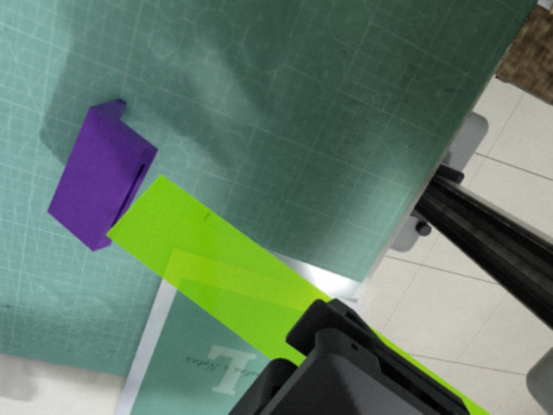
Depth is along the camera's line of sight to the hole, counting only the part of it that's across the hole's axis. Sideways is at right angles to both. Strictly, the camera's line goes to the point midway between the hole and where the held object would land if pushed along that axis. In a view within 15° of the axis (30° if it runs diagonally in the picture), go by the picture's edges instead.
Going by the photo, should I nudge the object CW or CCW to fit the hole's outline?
Nudge it 34° CCW.
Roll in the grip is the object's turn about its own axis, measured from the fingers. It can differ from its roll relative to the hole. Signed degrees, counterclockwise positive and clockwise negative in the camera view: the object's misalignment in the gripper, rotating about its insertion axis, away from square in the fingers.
-29°
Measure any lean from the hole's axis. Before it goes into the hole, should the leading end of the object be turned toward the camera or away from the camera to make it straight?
away
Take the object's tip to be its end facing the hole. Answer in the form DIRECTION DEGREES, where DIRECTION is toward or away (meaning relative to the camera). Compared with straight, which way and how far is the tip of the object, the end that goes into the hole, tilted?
toward 4
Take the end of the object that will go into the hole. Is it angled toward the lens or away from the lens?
Toward the lens
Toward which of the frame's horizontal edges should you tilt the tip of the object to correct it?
Toward the top edge
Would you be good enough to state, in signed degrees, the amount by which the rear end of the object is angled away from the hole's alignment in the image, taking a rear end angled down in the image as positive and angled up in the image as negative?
-3°
